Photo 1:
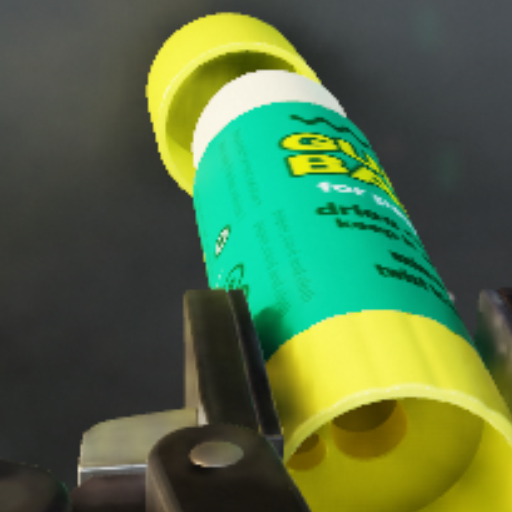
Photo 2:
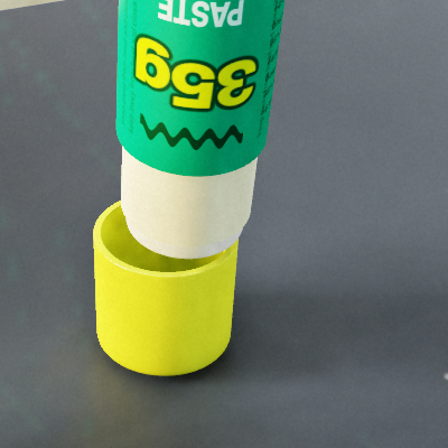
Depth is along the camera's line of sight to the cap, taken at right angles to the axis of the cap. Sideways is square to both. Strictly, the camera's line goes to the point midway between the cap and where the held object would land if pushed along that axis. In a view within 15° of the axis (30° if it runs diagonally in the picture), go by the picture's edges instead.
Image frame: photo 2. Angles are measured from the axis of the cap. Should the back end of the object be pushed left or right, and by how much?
Left, 2°
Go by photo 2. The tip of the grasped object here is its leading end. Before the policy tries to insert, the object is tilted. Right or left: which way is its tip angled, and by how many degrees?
Left, 2 degrees
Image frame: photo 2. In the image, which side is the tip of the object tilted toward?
Left
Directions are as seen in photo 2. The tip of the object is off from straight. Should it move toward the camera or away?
toward
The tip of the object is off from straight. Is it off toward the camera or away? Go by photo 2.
away
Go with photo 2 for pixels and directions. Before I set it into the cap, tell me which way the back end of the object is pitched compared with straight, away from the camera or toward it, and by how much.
Toward the camera by 5°
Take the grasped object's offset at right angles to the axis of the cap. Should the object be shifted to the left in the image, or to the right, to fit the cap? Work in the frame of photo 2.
It should be shifted to the left.
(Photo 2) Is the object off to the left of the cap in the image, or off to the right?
It's off to the right.
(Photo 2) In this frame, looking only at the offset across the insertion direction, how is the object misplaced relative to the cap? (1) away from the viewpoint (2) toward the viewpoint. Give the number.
1
